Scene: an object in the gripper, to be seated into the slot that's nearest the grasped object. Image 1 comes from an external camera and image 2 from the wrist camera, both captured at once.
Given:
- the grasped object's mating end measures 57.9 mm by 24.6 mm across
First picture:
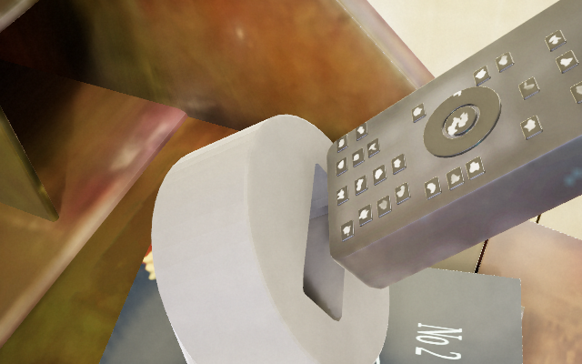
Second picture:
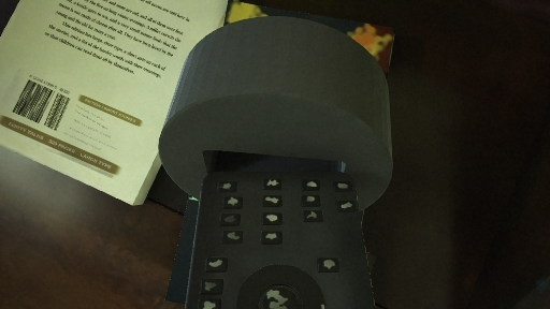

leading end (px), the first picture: (346, 217)
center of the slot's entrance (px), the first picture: (327, 239)
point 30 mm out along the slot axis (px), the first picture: (401, 216)
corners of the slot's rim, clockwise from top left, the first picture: (315, 160), (349, 198), (341, 326), (301, 290)
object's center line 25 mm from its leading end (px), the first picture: (404, 184)
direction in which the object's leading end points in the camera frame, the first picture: [-0.75, 0.46, 0.47]
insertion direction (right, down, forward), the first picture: [-0.82, 0.31, 0.48]
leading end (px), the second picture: (277, 188)
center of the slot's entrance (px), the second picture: (273, 172)
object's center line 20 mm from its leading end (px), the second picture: (278, 230)
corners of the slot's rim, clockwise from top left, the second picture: (201, 148), (346, 161), (339, 194), (209, 182)
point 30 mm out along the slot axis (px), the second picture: (264, 236)
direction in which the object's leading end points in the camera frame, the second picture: [-0.01, -0.73, 0.68]
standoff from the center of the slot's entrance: 11 mm
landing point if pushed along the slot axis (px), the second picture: (280, 166)
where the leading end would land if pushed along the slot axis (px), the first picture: (321, 225)
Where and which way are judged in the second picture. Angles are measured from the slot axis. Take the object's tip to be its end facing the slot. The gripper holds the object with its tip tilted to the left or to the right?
The tip is tilted to the left.
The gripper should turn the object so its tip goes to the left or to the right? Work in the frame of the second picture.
So the tip goes to the right.
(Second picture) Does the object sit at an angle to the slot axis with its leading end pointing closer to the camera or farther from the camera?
farther
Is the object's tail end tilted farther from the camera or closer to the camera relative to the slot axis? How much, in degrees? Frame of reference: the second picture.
8° closer
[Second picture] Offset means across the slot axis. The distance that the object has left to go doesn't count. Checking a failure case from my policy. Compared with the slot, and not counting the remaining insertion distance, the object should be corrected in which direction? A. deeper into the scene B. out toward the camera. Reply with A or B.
A
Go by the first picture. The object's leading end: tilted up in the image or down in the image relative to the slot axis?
down
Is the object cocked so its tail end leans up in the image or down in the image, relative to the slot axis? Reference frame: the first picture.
up
